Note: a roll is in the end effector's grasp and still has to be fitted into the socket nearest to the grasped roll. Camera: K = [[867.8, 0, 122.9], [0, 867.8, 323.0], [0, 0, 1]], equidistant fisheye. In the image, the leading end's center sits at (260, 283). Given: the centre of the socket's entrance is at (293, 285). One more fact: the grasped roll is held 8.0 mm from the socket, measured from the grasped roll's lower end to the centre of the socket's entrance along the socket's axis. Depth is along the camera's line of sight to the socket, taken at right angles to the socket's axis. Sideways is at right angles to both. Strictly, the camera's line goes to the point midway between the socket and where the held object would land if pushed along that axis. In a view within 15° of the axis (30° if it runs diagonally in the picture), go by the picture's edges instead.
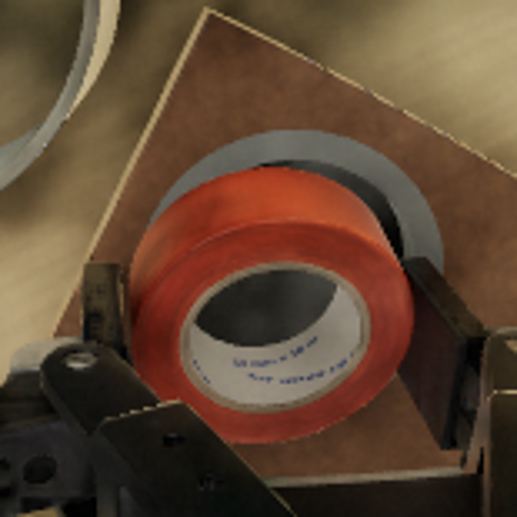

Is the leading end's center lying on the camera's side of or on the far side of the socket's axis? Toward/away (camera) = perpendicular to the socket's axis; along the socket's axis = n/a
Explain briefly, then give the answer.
Leading end at (260, 283), socket at (293, 285)
Gap along the axis ≈ 8.0 mm
Pushed straight in, it lands at (256, 269)
Its miss has a component of 26.4 px towards the camera
Scale that way ≈ 4.4 px/mm
Offset = 26.4 / 4.4 = 6.0 mm
Answer: Camera's side

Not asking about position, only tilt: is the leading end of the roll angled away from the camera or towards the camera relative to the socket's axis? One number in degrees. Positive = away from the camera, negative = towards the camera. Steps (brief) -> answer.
Leading end at (260, 283)
10 mm back along its center line: (268, 313)
If it were straight, that would be at (266, 302)
The difference has a component of 11.8 px away from the camera
At about 4.78 px/mm, that's 11.8 / 4.78 = 2.5 mm
Its tail end leans asin(2.5 / 10) = 14° that way, so its leading end points towards the camera
Answer: -14

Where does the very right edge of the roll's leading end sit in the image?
(386, 244)

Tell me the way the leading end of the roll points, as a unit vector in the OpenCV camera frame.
[-0.02, -0.61, 0.79]

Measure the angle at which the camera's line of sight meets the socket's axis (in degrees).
23°

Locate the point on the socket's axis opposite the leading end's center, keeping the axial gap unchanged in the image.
(298, 300)

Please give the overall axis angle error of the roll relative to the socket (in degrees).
14°
